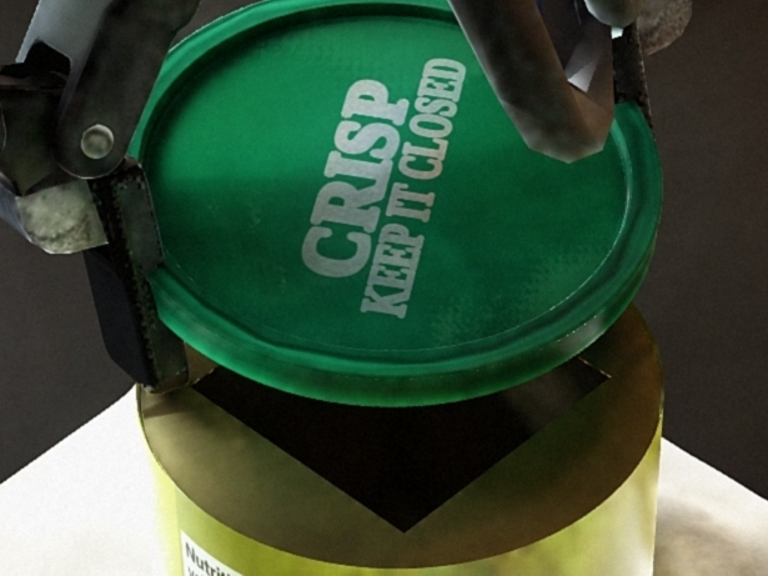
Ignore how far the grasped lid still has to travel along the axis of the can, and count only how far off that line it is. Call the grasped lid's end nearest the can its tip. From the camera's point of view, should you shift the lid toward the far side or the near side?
The near side
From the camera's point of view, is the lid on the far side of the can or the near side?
The far side
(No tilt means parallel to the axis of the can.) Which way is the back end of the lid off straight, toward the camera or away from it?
Toward the camera, by 7°.
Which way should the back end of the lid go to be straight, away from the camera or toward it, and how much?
Away from the camera, 7 degrees.
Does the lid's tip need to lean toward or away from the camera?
It needs to lean toward the camera.
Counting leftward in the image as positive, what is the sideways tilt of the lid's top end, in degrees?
-3°
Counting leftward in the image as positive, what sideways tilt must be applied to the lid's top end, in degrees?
3°
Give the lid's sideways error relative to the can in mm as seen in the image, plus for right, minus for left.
-2 mm
